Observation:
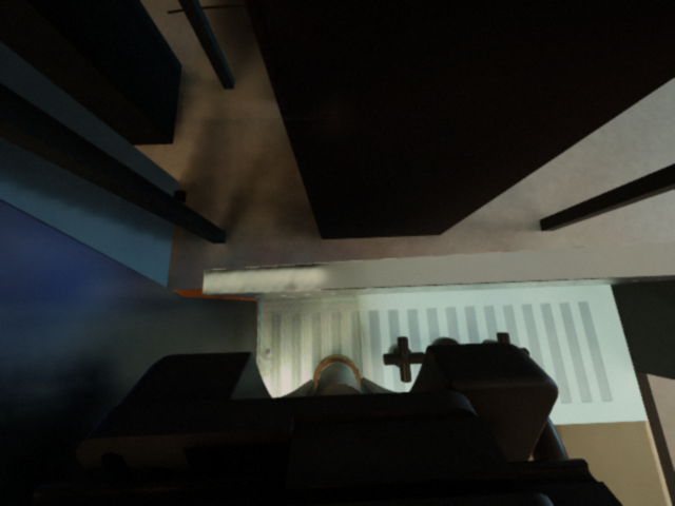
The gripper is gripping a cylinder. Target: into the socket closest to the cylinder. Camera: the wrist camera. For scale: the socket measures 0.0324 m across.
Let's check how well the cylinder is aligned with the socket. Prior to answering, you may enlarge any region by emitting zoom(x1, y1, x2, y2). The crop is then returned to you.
zoom(280, 300, 390, 410)
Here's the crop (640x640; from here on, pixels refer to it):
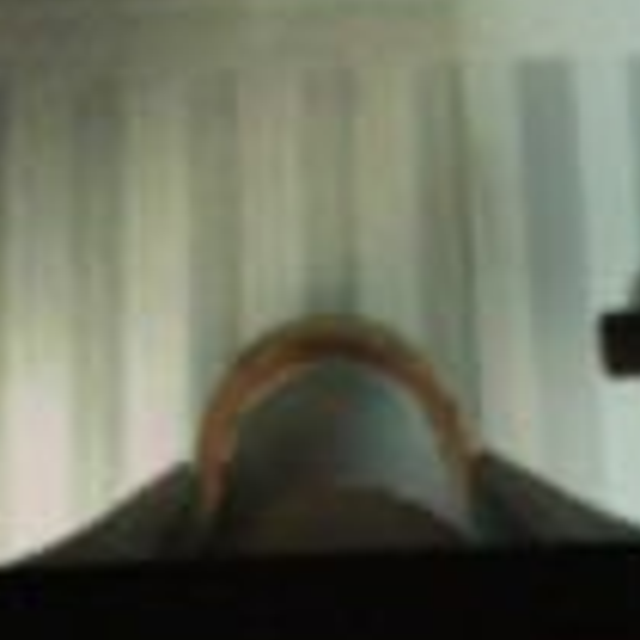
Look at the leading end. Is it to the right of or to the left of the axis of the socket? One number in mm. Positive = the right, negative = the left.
0
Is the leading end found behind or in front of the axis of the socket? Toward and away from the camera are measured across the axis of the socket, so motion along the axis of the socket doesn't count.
in front
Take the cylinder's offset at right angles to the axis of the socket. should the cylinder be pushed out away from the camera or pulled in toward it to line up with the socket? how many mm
pushed out away from the camera, 2 mm
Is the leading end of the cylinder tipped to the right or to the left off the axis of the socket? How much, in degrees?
left, 1 deg
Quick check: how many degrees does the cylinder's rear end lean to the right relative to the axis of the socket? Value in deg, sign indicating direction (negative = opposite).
+1
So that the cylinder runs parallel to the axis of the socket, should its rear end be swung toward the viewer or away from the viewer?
away
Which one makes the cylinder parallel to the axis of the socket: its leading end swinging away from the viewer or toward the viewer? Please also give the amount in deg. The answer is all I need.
toward, 6 deg
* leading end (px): (332, 478)
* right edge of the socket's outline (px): (447, 484)
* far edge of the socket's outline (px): (333, 615)
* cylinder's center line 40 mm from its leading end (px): (336, 545)
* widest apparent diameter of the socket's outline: 252 px
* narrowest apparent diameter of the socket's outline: 226 px
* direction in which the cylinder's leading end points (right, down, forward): [-0.01, 0.32, 0.95]
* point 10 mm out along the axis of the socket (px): (332, 509)
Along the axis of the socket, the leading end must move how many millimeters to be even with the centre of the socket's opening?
Hard to tell from this far: probably 1 to 24 mm. A closer look would help.
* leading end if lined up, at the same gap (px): (332, 497)
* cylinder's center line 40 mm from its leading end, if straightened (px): (334, 591)
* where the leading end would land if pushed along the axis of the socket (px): (332, 466)
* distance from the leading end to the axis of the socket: 2 mm
